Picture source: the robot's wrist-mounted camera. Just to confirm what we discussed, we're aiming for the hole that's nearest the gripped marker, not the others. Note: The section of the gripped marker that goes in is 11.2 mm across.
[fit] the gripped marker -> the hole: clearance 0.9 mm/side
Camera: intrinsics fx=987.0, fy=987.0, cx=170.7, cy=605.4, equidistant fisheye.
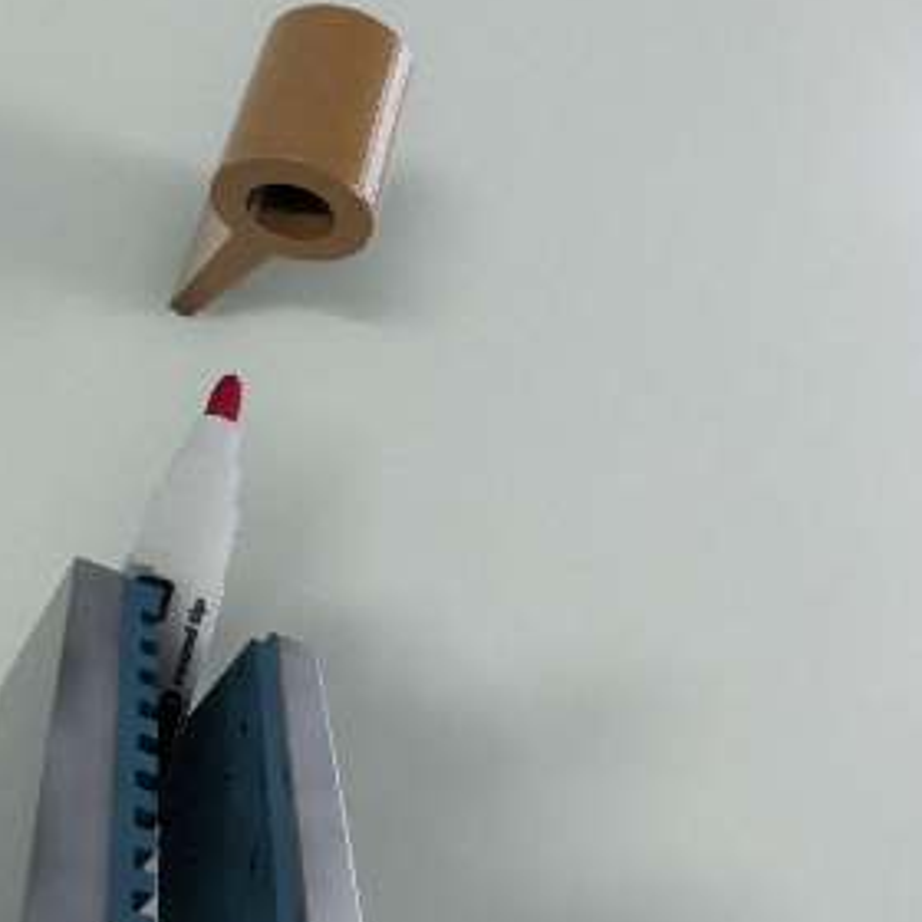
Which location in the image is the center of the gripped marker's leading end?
(233, 375)
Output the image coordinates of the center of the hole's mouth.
(290, 212)
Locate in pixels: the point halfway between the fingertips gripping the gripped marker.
(152, 678)
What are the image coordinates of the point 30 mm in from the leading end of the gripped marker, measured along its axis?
(167, 596)
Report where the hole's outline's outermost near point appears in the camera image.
(298, 186)
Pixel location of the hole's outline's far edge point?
(282, 236)
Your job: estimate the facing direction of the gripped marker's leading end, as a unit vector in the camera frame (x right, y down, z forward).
[0.28, -0.93, 0.23]
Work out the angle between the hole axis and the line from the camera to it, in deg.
54 degrees
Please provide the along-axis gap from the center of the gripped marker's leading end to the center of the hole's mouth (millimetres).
28 mm
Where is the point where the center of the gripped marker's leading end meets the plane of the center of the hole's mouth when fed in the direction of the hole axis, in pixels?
(287, 204)
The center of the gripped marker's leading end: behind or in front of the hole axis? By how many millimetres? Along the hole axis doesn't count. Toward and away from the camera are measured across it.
in front, 2 mm
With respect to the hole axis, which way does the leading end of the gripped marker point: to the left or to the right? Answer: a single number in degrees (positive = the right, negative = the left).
-1
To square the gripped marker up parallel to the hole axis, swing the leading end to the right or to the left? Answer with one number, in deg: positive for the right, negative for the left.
+1
